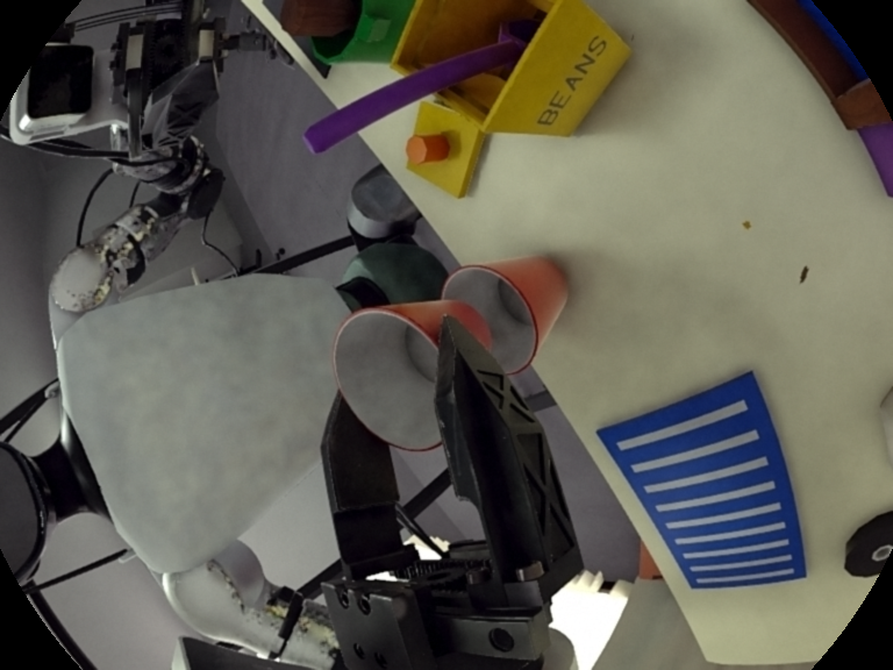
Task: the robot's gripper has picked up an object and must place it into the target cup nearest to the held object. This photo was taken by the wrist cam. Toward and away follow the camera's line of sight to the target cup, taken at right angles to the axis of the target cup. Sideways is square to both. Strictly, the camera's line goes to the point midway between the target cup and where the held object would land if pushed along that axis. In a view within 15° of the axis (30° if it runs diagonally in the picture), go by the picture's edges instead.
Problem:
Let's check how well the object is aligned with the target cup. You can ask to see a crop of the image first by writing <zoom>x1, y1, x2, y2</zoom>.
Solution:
<zoom>290, 180, 590, 480</zoom>
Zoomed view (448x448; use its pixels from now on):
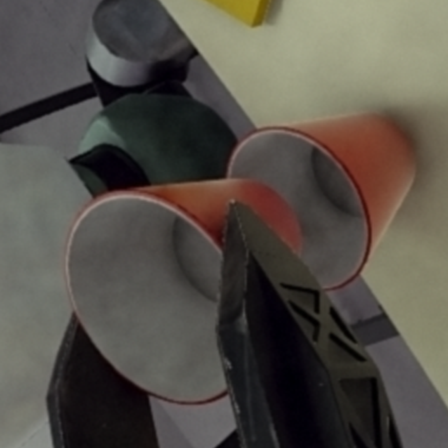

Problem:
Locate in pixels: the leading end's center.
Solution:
(247, 235)

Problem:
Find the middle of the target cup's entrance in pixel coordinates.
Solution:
(291, 213)

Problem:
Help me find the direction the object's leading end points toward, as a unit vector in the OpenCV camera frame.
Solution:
[0.47, -0.31, 0.83]

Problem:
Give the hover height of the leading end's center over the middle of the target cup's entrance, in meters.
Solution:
0.010 m

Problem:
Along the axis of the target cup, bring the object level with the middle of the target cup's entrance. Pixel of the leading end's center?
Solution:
(267, 221)

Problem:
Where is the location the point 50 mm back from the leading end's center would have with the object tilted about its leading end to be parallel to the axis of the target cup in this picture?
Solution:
(116, 322)

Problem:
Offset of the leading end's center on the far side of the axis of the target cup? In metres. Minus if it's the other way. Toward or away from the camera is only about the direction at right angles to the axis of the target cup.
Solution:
0.011

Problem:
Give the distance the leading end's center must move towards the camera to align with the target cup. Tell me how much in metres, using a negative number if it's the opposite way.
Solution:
0.011

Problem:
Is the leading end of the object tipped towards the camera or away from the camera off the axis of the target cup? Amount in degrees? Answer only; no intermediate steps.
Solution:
Away, 18°

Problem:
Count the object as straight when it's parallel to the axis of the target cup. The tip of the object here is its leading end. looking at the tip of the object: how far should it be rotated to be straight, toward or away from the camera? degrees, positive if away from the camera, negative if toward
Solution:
-18°
